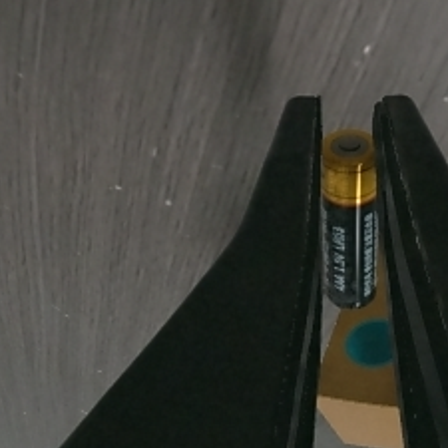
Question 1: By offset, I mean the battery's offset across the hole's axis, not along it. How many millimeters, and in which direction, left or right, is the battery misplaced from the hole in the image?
1 mm, left
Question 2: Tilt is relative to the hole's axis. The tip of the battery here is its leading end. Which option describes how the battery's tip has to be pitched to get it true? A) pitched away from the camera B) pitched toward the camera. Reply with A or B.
A
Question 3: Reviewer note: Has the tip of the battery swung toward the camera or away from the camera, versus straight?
The tip has swung 4° toward the camera.
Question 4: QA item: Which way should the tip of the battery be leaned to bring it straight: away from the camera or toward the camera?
The tip should be leaned 4° away from the camera.
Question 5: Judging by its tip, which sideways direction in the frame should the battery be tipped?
Right
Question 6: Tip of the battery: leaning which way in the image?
Left
